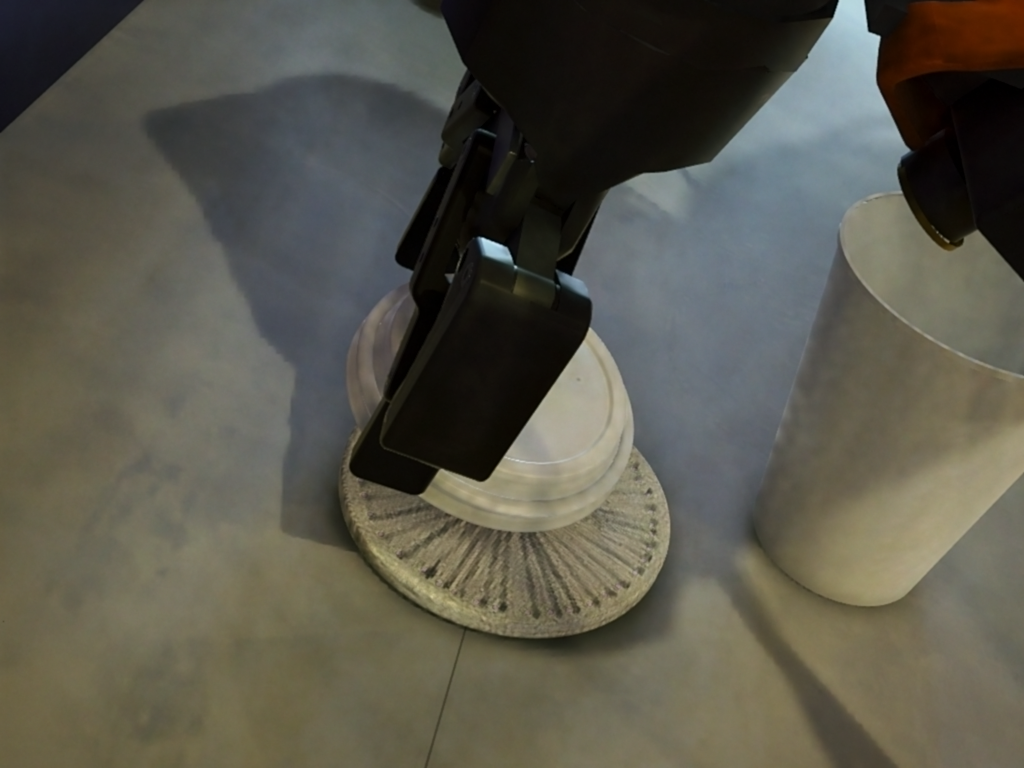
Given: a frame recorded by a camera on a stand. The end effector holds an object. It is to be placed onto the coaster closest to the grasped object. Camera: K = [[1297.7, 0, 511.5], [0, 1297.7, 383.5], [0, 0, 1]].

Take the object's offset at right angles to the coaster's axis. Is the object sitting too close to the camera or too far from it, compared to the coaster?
Too far
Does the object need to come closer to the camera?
Yes.
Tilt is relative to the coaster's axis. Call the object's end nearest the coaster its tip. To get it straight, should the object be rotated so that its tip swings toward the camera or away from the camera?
Toward the camera
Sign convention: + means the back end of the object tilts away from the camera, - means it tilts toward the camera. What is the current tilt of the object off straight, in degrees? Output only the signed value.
-5.5
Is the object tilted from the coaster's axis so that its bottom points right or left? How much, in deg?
Left, 11.2°
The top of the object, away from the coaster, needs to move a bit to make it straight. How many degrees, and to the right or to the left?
11.2° to the left
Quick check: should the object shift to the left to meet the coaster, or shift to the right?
It should shift to the right.
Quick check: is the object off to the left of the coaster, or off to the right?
It's off to the left.
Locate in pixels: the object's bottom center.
(489, 403)
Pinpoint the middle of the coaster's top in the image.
(509, 487)
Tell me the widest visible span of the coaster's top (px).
340 px
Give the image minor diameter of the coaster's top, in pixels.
236 px
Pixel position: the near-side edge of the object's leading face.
(448, 514)
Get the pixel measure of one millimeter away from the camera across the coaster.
2.3
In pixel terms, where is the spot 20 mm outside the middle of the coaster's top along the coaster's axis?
(525, 441)
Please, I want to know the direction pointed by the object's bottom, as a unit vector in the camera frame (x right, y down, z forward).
[-0.39, 0.60, 0.70]
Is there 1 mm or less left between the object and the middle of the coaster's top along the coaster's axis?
No
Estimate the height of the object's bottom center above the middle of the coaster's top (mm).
23.0 mm
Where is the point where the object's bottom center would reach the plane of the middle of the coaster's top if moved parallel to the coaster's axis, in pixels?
(473, 456)
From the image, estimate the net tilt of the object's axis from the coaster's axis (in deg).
12.4°
